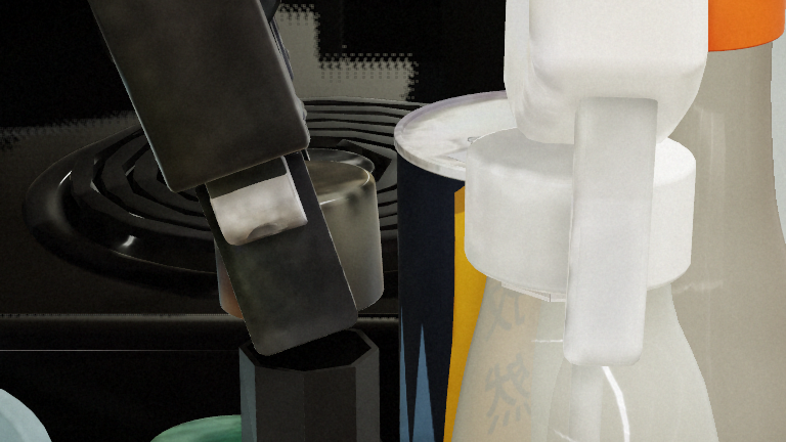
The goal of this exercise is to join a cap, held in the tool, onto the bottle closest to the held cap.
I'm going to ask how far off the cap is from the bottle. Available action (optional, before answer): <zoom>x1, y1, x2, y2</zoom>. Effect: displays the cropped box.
<zoom>160, 162, 440, 442</zoom>
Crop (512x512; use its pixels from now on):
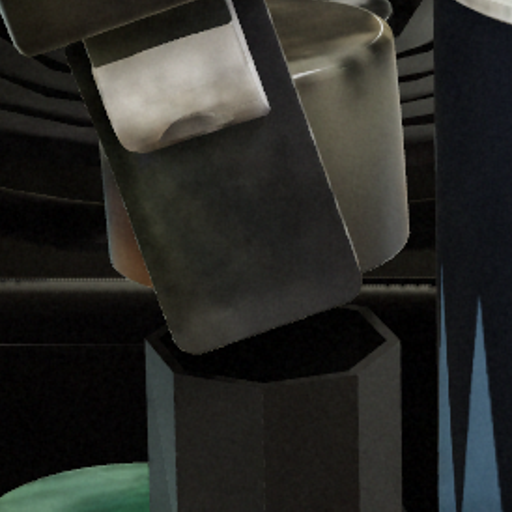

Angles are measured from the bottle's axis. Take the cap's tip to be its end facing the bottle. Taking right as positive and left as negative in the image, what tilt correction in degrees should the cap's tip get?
-2.6°

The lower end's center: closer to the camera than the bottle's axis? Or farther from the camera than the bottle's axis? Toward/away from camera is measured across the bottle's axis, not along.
farther

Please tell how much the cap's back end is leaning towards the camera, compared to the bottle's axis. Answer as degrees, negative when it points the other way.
-1.0
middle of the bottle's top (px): [270, 339]
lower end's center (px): [260, 247]
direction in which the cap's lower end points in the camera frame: [0.06, 0.95, 0.31]
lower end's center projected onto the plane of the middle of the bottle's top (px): [261, 313]
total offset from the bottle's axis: 8.0 mm
